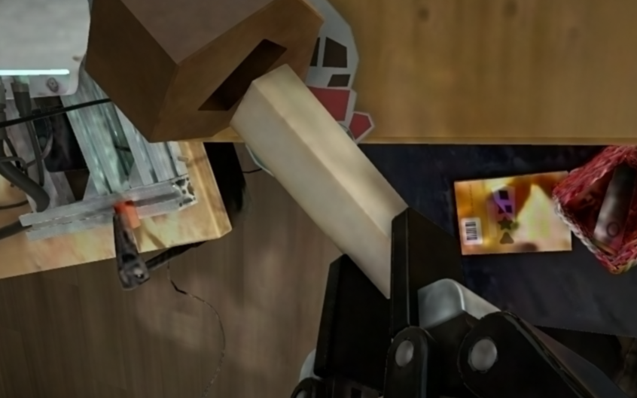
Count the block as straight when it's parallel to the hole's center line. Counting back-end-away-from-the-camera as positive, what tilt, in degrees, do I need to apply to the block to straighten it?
-3 degrees

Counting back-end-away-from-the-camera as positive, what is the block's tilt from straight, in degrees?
3 degrees
